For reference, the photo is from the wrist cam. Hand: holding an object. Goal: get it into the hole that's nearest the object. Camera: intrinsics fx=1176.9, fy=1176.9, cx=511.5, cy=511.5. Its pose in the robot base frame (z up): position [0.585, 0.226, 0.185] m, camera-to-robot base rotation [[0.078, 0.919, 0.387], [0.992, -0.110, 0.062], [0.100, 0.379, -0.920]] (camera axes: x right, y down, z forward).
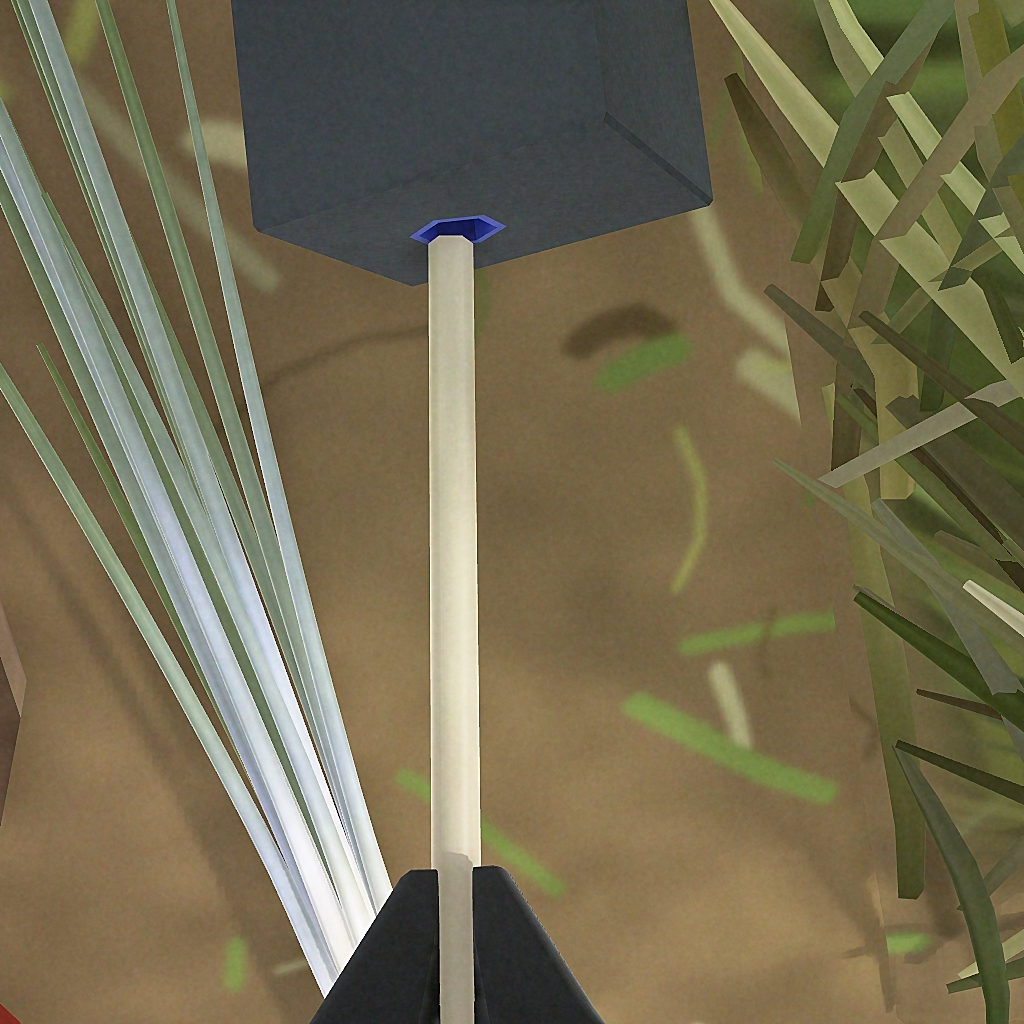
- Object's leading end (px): [450, 243]
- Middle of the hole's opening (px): [457, 231]
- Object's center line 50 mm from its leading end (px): [454, 716]
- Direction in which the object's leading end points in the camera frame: [-0.02, -0.98, 0.19]
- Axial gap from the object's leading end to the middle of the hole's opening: 0.6 mm
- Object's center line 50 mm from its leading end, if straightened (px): [504, 711]
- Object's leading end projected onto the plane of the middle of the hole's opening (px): [450, 238]
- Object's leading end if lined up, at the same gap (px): [458, 237]

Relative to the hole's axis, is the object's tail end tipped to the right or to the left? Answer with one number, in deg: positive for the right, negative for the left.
-6

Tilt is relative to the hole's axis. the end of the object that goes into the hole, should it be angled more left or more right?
left

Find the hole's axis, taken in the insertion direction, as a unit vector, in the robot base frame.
[-0.89, 0.00, -0.46]

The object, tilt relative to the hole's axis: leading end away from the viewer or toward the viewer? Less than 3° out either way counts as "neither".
Away

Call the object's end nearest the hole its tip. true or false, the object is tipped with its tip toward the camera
false

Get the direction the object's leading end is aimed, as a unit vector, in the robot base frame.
[-0.83, 0.10, -0.55]

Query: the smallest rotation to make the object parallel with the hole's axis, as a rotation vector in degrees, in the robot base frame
[-3, 6, 5]

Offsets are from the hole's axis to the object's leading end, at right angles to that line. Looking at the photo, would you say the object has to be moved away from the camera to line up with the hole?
No

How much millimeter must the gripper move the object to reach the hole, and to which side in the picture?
0.9 mm to the right

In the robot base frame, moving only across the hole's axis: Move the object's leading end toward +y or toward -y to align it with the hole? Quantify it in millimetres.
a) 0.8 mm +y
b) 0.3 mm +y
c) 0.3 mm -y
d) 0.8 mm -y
a

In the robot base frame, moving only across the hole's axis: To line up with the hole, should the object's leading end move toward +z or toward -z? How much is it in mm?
+z, 1.7 mm
